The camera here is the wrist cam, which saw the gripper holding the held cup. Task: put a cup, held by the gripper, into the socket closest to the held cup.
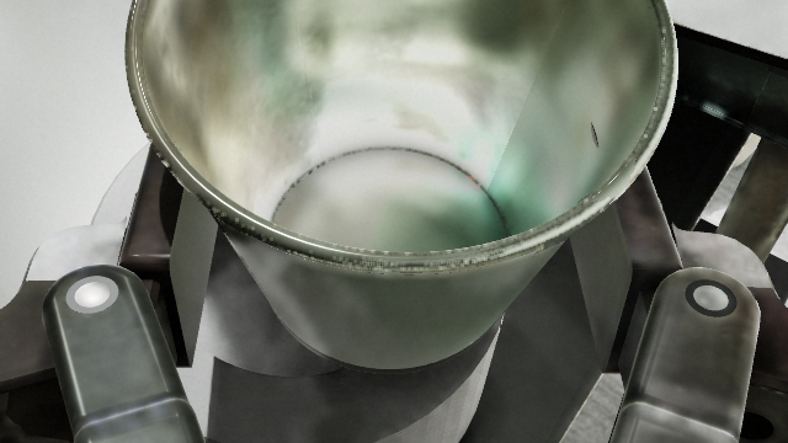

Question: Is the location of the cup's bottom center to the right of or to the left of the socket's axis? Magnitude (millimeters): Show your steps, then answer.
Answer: Bottom at (387, 258), socket at (298, 247)
Gap along the axis ≈ 7.0 mm
Pushed straight in, it lands at (387, 276)
Its miss has a component of 87.2 px to the right
Scale that way ≈ 5.14 px/mm
Offset = 87.2 / 5.14 = 17.0 mm
=> 17.0 mm right
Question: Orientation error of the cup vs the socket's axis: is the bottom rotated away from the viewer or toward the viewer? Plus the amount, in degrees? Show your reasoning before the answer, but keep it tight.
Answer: Bottom at (387, 258)
50 mm back along its center line: (398, 89)
If it were straight, that would be at (395, 77)
The difference has a component of 11.6 px toward the viewer
At about 5.43 px/mm, that's 11.6 / 5.43 = 2.1 mm
Its tail end leans asin(2.1 / 50) = 2° that way, so its bottom points away from the viewer
=> 2° away
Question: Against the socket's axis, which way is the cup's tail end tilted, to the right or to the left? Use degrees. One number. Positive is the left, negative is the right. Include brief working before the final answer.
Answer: Bottom at (387, 258)
50 mm back along its center line: (398, 89)
If it were straight, that would be at (395, 77)
The difference has a component of 1.2 px to the right
At about 7.13 px/mm, that's 1.2 / 7.13 = 0.2 mm
Its tail end leans asin(0.2 / 50) = 0° that way
=> 0
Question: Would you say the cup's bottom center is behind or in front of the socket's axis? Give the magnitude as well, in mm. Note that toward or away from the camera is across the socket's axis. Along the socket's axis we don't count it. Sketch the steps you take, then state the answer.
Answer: Bottom at (387, 258), socket at (298, 247)
Gap along the axis ≈ 7.0 mm
Pushed straight in, it lands at (387, 276)
Its miss has a component of 32.9 px toward the viewer
Scale that way ≈ 4.44 px/mm
Offset = 32.9 / 4.44 = 7.4 mm
=> 7.4 mm in front
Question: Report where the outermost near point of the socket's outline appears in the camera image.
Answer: (299, 376)
